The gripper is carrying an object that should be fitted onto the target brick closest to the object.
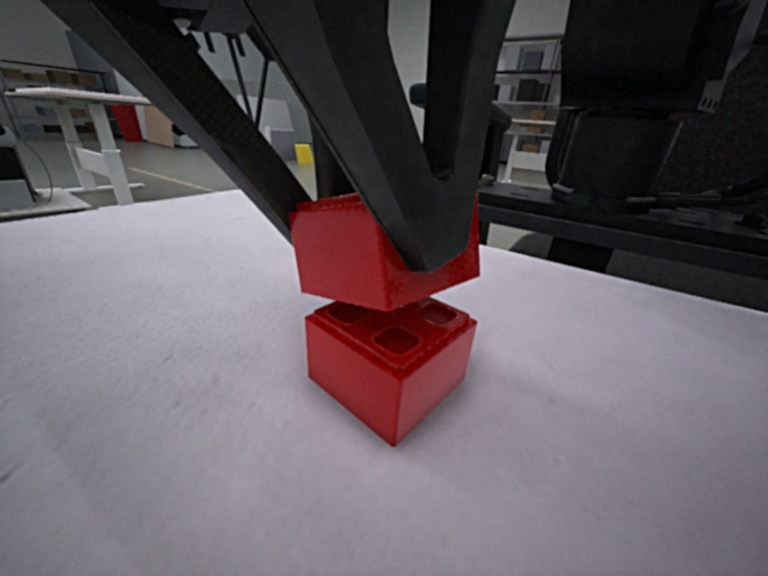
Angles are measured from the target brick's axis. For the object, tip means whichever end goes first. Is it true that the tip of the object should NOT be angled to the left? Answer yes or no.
no
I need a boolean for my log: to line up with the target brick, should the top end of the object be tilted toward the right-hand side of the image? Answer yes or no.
yes
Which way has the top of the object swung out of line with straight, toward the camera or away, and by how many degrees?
Away from the camera, 13.7°
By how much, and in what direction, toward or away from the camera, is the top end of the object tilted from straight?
13.7° away from the camera
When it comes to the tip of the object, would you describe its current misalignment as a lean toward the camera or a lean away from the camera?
Toward
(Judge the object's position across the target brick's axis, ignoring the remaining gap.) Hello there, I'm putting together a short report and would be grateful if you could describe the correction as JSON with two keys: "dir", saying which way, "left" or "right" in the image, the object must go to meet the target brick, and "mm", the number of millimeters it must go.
{"dir": "right", "mm": 1}
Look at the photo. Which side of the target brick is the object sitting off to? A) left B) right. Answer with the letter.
A
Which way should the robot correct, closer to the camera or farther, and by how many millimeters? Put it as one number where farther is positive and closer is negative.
-2 mm
